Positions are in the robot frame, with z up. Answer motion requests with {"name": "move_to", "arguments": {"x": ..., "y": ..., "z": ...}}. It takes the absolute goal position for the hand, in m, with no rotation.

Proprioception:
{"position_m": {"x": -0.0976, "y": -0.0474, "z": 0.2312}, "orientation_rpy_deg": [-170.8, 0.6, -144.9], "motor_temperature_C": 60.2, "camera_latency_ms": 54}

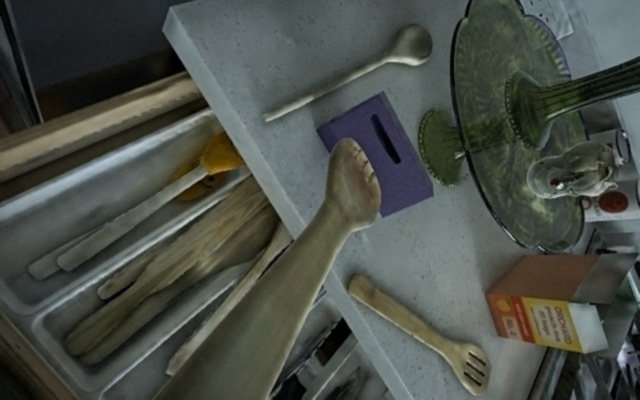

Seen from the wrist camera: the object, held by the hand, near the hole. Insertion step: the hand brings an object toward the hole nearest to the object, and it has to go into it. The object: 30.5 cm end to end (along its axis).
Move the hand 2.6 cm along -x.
{"name": "move_to", "arguments": {"x": -0.1236, "y": -0.0474, "z": 0.2312}}

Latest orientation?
[-170.8, 0.6, -144.9]
